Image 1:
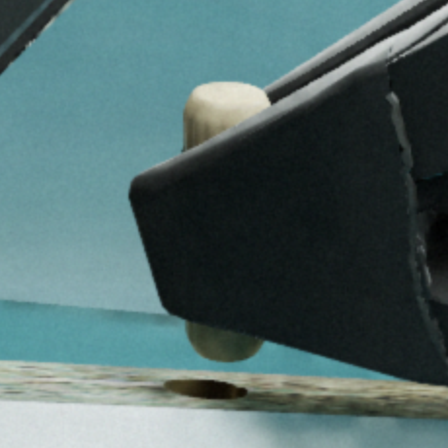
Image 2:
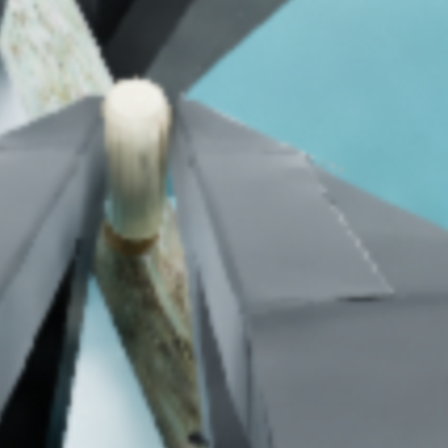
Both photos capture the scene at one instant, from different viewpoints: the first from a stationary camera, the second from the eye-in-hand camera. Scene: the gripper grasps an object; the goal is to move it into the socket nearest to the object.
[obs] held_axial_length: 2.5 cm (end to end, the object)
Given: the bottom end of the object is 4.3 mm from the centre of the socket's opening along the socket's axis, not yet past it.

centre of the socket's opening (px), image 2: [131, 230]
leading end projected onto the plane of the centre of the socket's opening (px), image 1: [224, 392]

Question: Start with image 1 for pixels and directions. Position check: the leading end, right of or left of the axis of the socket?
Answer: right

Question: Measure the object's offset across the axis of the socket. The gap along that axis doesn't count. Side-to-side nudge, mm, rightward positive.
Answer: -2 mm
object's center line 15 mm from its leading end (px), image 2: [136, 148]
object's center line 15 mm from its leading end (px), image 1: [227, 199]
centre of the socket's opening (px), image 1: [205, 388]

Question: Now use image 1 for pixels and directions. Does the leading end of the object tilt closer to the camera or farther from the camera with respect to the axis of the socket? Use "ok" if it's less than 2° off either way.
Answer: farther

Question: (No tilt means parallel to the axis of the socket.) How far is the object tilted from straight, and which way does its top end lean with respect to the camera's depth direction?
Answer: 15.6 degrees, top end toward the camera
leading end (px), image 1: [226, 349]
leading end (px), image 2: [136, 222]

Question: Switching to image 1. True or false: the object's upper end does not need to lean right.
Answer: false

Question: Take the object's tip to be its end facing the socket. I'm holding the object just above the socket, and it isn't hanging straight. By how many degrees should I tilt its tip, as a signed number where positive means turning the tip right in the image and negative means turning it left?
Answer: -2.7°

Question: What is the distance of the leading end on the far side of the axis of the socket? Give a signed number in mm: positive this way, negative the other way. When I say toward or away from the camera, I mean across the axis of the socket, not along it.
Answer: -1
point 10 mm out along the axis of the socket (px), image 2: [151, 184]
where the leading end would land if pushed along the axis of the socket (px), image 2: [128, 241]
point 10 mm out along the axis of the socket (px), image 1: [211, 286]
